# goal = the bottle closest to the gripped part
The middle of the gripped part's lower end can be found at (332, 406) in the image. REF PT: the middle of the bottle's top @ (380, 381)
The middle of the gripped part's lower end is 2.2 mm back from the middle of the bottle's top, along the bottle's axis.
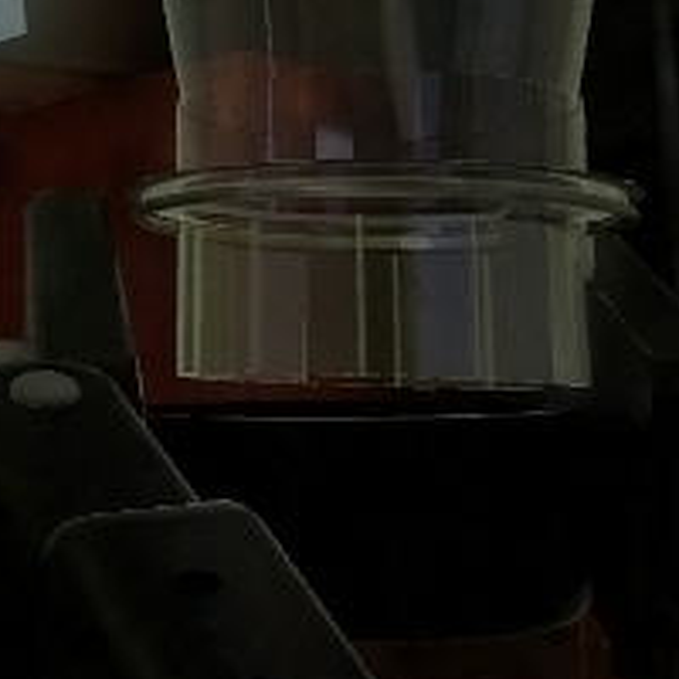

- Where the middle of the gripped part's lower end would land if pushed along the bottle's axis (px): (332, 380)
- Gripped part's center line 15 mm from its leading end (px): (340, 592)
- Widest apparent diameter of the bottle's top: 417 px
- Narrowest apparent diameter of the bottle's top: 12 px
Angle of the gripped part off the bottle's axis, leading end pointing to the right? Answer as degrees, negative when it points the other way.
-2
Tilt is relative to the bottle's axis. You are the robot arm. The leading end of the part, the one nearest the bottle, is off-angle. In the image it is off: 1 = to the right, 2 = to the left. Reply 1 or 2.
2
